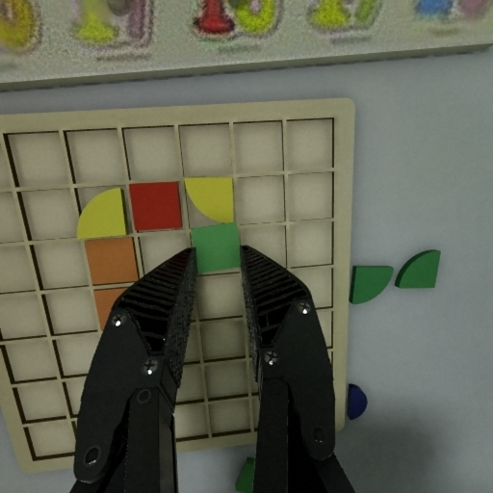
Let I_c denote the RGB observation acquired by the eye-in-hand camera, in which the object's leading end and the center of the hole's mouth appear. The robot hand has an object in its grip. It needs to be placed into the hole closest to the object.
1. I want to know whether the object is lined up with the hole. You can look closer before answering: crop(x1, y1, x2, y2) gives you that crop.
crop(150, 180, 280, 310)
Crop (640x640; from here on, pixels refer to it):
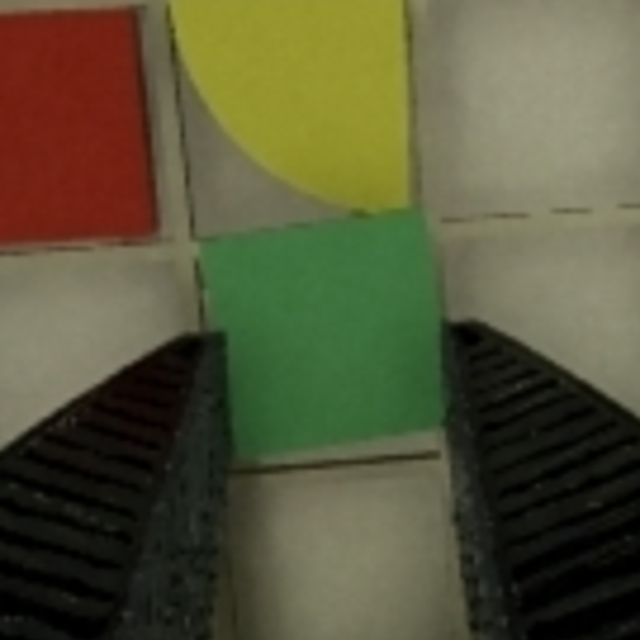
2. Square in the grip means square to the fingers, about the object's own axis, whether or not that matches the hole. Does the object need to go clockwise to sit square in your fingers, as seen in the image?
Yes
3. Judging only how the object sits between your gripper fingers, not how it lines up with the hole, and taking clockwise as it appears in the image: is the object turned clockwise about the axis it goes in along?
No
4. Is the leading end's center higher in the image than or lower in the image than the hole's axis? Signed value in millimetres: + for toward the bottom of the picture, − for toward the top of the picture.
-4.3
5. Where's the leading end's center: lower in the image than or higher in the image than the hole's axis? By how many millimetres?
4.3 mm higher
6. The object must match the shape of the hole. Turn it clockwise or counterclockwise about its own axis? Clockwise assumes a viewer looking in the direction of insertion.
Clockwise
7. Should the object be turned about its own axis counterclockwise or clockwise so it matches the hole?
Clockwise
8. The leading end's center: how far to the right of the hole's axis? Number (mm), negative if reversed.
1.6
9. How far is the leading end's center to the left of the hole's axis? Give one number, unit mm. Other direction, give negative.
-1.6
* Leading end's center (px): (332, 328)
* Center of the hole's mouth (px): (320, 360)
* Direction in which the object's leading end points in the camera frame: [-0.06, -0.16, 0.99]
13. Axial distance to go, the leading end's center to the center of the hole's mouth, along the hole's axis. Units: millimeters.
Unclear from nearly end-on: roughly 0 to 9 mm. A look from the side would help.
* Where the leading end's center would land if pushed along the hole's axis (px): (332, 326)
